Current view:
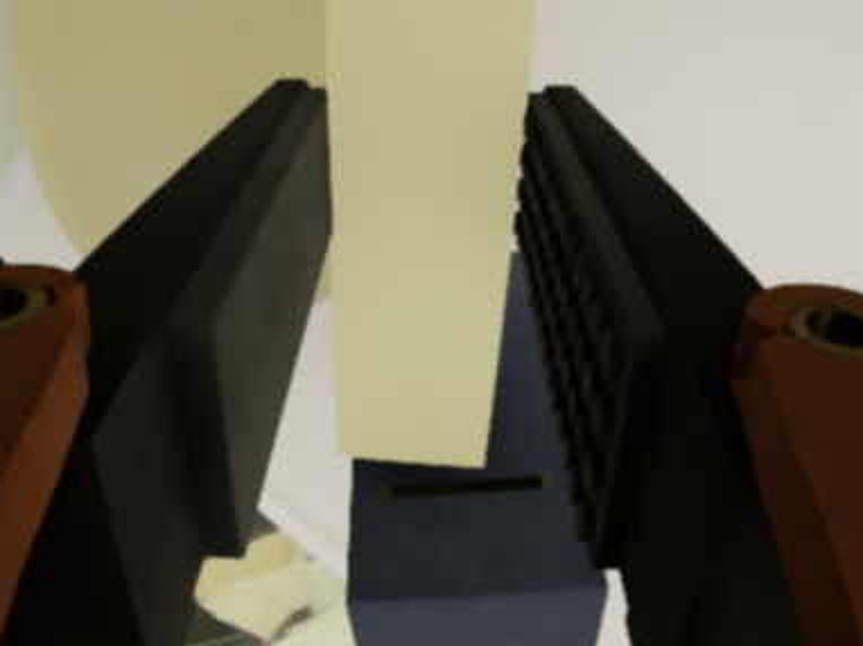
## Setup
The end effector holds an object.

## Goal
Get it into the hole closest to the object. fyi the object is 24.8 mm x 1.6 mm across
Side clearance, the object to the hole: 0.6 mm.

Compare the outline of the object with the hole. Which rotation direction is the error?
Clockwise
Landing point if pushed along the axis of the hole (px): [412, 480]
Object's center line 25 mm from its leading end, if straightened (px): [400, 349]
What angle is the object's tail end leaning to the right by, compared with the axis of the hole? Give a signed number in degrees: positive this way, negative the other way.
5
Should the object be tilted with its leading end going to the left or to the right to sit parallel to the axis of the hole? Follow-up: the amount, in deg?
5 degrees right
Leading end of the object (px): [410, 460]
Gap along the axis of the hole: 5.3 mm
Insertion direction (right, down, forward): [0.06, 0.84, 0.54]
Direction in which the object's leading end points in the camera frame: [-0.03, 0.84, 0.54]
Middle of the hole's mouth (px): [466, 487]
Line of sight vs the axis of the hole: 40 degrees
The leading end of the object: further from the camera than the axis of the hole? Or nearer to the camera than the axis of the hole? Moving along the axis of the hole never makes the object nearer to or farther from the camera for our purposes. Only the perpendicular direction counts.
Further
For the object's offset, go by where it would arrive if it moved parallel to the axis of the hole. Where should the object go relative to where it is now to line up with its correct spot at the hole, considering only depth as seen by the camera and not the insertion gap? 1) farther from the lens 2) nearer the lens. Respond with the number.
2
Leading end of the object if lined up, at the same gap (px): [466, 467]
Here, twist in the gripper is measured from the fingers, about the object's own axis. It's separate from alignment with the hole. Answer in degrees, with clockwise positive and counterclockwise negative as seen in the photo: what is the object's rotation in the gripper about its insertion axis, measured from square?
+3°
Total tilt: 5 degrees
